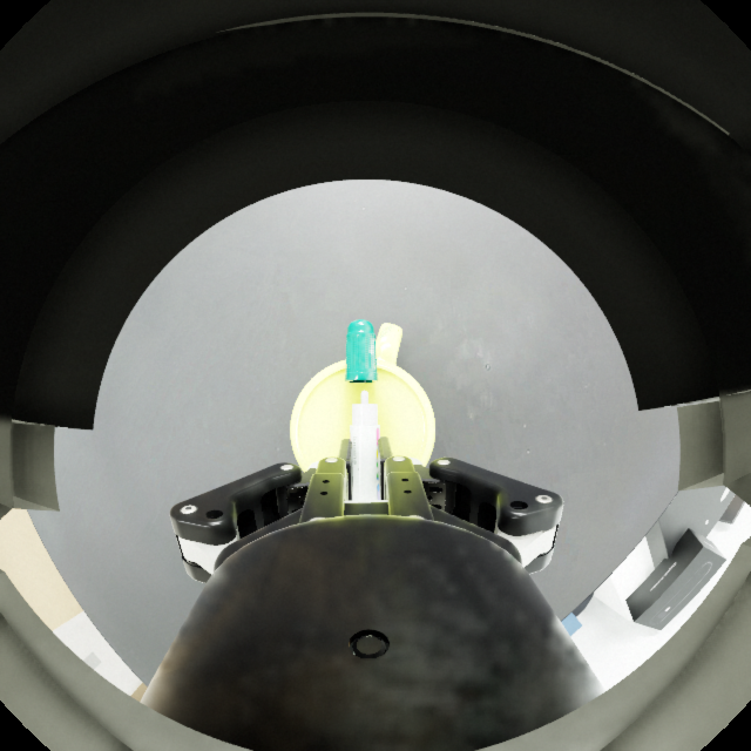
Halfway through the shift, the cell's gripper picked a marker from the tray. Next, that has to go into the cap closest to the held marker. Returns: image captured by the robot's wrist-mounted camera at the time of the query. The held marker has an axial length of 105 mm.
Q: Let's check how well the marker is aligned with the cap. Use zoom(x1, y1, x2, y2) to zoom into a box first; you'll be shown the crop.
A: zoom(270, 350, 420, 500)
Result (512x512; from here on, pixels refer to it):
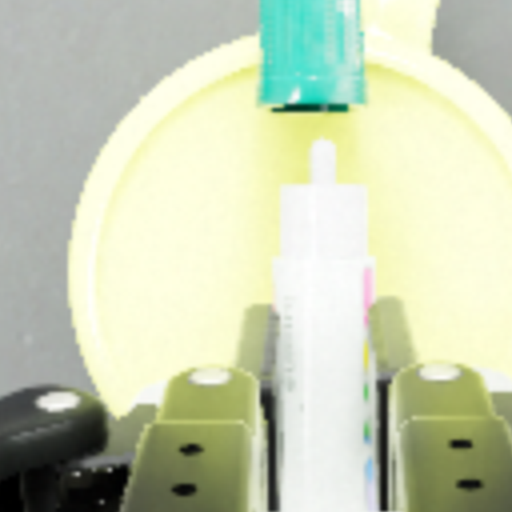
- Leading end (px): (323, 138)
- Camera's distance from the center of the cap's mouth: 18.7 cm
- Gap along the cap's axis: 4.9 mm
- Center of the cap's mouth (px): (312, 109)
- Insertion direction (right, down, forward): [-0.02, -0.99, 0.11]
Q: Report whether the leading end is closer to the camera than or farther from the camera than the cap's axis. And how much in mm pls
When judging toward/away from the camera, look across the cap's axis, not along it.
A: Unclear from this view: somewhere between 5.0 mm closer and 22.0 mm farther. A closer look or another angle would help.
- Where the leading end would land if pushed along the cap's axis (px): (322, 107)
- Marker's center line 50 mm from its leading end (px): (328, 452)
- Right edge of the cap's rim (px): (359, 108)
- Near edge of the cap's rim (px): (311, 104)
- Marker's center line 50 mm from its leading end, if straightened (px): (329, 452)
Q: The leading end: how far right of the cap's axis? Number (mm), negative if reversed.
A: +1.6
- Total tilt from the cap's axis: 0°
